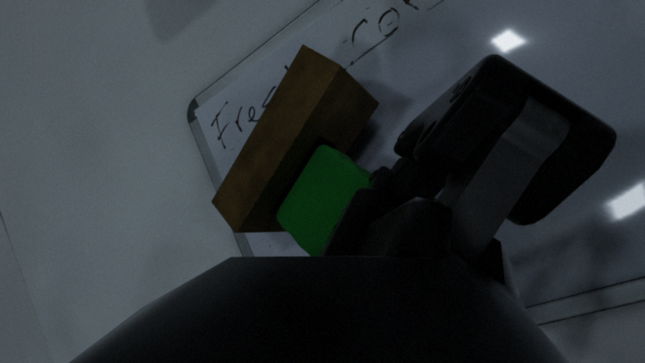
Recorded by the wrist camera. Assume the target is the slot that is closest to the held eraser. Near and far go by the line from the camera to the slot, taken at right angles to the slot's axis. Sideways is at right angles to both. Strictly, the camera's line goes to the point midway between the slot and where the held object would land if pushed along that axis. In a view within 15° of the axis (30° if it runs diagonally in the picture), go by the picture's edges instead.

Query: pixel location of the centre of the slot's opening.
(303, 178)
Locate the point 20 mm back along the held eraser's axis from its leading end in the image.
(326, 201)
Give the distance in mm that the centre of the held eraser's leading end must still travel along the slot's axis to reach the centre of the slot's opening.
3.2 mm
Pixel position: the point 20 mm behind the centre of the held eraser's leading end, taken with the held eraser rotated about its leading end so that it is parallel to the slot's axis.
(327, 201)
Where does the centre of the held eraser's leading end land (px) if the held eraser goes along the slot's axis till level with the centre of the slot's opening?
(303, 179)
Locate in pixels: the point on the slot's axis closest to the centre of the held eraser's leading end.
(306, 181)
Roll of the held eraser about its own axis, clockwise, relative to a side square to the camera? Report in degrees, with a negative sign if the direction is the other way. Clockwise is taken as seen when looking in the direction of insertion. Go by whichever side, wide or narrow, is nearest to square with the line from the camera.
-17
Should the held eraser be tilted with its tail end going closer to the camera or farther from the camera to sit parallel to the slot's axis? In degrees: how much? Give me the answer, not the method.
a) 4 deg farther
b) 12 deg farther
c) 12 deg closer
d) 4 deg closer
a
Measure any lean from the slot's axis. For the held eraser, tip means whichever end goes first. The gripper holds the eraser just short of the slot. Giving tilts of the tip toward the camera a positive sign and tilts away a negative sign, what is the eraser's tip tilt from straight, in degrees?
-4°
